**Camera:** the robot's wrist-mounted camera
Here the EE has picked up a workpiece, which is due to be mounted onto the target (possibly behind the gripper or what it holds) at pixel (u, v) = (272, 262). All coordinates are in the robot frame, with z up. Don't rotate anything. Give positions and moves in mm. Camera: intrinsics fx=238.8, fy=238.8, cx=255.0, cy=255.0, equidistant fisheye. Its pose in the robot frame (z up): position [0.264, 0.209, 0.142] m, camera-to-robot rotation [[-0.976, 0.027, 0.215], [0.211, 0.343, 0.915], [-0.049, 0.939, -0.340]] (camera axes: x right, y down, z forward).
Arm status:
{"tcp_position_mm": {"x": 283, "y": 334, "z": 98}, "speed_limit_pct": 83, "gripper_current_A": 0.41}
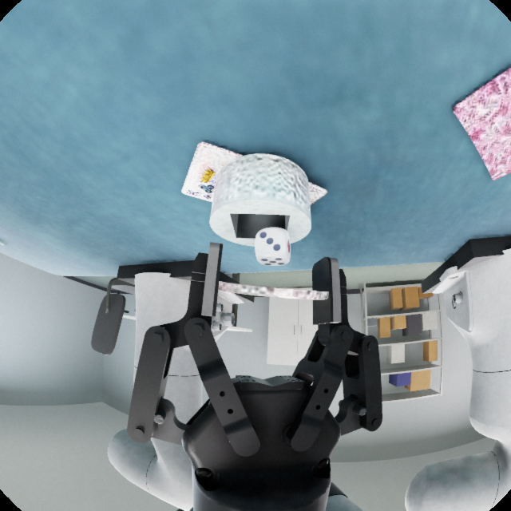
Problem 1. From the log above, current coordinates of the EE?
{"x": 283, "y": 334, "z": 98}
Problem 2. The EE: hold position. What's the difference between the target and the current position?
{"x": 0, "y": 0, "z": 0}
